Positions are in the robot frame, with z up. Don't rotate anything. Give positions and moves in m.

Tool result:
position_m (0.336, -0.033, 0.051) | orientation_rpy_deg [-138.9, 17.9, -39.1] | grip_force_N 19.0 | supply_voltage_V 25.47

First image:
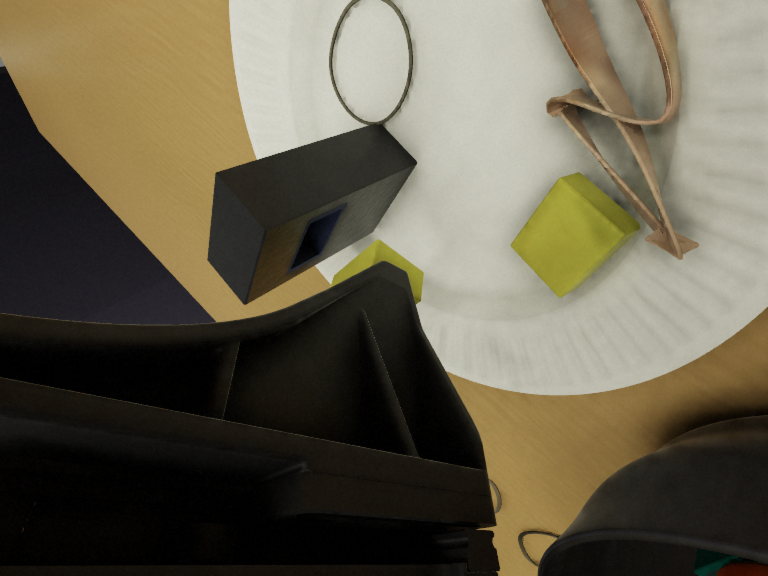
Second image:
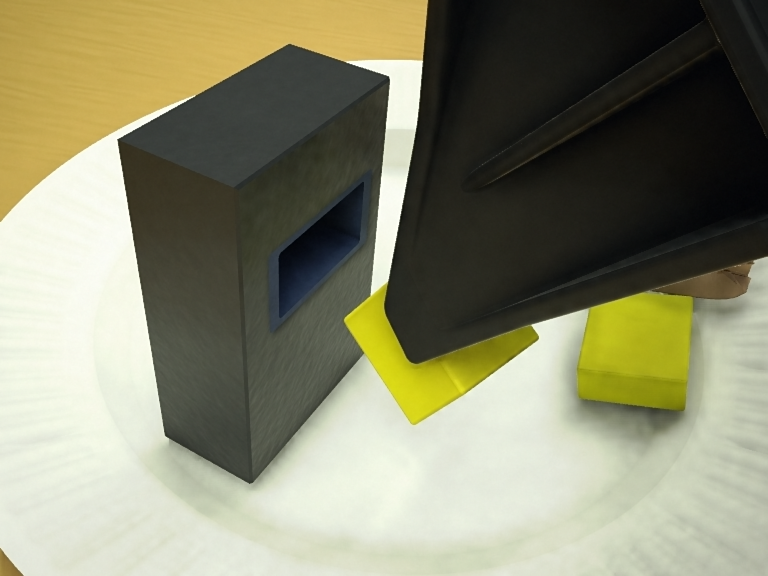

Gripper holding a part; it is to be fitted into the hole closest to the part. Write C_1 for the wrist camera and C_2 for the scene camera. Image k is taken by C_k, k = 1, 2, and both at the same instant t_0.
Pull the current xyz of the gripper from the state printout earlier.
(0.336, -0.033, 0.051)
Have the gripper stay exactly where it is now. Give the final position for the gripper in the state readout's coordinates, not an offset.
(0.336, -0.033, 0.051)
